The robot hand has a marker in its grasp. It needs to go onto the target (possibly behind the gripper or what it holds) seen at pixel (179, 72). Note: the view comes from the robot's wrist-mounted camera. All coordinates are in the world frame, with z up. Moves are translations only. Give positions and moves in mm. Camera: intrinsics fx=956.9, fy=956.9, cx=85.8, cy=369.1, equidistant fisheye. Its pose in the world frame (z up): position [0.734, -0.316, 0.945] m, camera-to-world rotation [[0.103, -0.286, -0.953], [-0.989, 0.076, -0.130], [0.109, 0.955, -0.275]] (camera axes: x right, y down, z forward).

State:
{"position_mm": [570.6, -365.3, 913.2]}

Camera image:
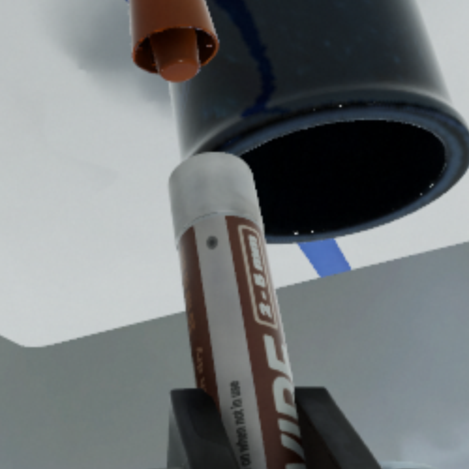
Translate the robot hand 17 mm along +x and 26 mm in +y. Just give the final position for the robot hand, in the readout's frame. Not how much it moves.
[587.6, -339.3, 913.2]

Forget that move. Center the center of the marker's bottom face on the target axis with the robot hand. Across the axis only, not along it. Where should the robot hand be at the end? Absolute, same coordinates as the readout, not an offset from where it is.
[578.8, -360.6, 913.2]
